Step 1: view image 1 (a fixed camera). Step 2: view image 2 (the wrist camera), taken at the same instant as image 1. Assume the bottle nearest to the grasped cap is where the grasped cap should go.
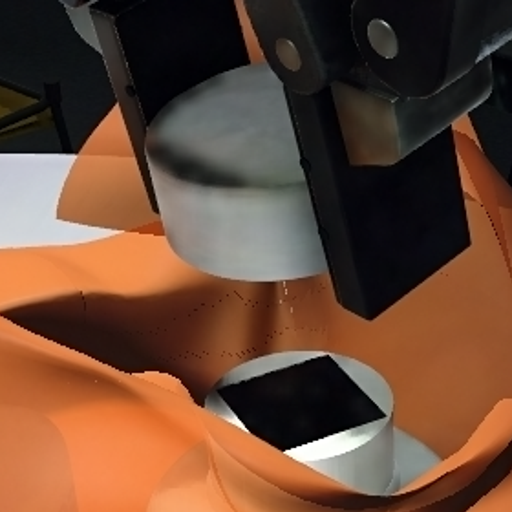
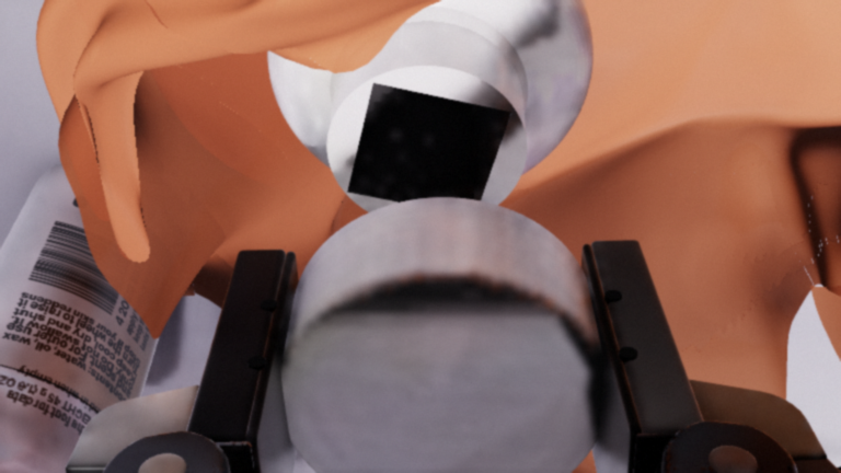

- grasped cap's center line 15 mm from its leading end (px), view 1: [275, 119]

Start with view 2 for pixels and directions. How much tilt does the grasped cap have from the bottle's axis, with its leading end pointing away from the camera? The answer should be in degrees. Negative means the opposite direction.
7
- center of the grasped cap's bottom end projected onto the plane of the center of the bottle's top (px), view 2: [444, 168]
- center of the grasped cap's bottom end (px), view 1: [291, 206]
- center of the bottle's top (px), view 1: [298, 403]

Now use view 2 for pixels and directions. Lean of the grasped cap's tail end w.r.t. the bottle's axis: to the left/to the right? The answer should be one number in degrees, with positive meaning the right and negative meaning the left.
1

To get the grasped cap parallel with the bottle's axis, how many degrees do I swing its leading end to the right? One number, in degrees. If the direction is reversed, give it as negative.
1
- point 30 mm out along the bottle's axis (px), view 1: [288, 241]

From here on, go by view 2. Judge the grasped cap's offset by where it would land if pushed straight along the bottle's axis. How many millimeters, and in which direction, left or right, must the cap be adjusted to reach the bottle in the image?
2.8 mm, left

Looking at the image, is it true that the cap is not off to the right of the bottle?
No
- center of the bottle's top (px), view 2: [426, 152]

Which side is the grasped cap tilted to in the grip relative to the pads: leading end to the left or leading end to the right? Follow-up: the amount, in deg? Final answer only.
right, 1 degree

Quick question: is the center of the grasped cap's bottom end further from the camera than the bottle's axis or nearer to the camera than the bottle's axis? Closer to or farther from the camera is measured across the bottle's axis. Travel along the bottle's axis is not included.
further
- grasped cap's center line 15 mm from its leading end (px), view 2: [443, 405]
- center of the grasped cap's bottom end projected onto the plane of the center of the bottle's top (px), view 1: [301, 388]
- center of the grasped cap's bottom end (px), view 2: [442, 325]
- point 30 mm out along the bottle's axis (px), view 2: [422, 288]
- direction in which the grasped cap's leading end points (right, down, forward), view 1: [0.15, 0.79, 0.59]
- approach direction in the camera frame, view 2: [0.03, -0.66, 0.75]
